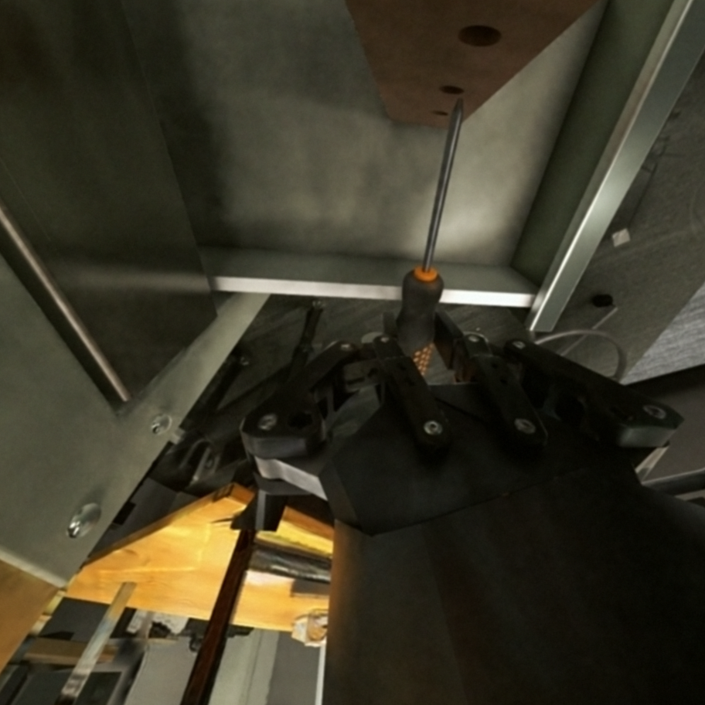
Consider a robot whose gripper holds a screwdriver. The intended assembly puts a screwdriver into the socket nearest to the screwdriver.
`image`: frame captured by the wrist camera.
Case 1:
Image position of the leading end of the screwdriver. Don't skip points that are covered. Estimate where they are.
[460, 98]
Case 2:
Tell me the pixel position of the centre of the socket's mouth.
[451, 90]
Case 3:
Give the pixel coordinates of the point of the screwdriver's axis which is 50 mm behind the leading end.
[432, 235]
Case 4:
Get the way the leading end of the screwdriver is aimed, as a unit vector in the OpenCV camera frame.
[0.05, -0.73, -0.68]
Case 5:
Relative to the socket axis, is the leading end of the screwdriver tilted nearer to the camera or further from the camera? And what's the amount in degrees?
Nearer, 11.3°
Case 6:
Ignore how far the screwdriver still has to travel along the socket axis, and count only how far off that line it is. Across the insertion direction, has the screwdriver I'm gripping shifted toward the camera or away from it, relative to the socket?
It has shifted toward the camera.
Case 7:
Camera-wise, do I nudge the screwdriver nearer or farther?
farther
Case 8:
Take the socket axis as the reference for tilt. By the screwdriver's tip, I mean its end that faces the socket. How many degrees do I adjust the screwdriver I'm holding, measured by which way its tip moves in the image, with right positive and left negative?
2.6°
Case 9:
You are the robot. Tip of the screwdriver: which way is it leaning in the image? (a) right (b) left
b
